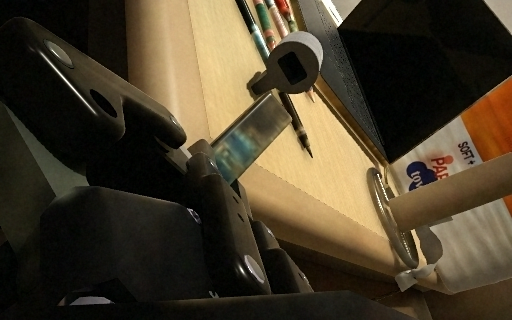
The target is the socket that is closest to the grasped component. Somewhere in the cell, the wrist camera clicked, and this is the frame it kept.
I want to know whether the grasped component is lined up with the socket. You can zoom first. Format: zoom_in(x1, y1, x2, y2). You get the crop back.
zoom_in(190, 20, 360, 190)
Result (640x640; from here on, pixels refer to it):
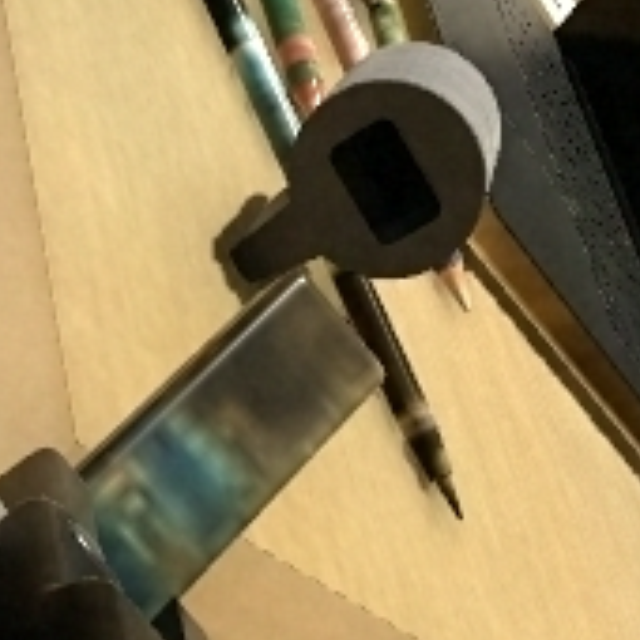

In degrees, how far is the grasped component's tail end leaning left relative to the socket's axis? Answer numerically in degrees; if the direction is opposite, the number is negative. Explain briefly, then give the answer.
Leading end at [326, 330]
30 mm back along its center line: [182, 475]
If it were straight, that would be at [283, 416]
The difference has a component of 111.5 px left
At about 8.52 px/mm, that's 111.5 / 8.52 = 13.1 mm
Its tail end leans asin(13.1 / 30) = 26° that way, so its leading end points right
Answer: 26

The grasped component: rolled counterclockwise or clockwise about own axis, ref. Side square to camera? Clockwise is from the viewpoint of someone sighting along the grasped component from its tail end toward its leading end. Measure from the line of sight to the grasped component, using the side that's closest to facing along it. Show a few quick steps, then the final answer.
Across its leading end, its midline runs from [281, 275] to [371, 384]
Square to the camera, that would run from [276, 279] to [376, 380]
So it's rolled about 9° clockwise
Answer: clockwise

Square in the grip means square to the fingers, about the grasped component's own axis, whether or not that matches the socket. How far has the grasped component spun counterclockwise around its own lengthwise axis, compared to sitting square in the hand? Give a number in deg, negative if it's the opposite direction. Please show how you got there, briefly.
Across its leading end, its midline runs from [281, 275] to [371, 384]
Square in the fingers, that would run from [287, 272] to [364, 386]
So it's rolled about 9° counterclockwise
Answer: 9

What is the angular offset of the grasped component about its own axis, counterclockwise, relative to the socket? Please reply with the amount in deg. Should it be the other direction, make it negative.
9

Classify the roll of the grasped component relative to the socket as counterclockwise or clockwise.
counterclockwise

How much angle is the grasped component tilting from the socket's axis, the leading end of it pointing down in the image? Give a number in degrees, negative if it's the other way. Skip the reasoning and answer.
-21

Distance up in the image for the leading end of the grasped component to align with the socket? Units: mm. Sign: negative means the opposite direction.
0.1

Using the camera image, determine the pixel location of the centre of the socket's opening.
[385, 182]

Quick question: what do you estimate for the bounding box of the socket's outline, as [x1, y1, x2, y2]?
[324, 113, 445, 249]

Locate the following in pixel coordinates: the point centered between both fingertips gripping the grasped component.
[47, 598]

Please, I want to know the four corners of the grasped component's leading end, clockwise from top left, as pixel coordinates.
[260, 289], [304, 260], [395, 372], [348, 395]

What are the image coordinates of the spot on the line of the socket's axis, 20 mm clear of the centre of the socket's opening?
[370, 210]

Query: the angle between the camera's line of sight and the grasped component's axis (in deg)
54 degrees

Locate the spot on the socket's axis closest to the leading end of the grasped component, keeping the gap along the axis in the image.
[306, 328]

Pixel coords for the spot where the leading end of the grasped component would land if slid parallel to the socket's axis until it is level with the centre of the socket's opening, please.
[400, 184]
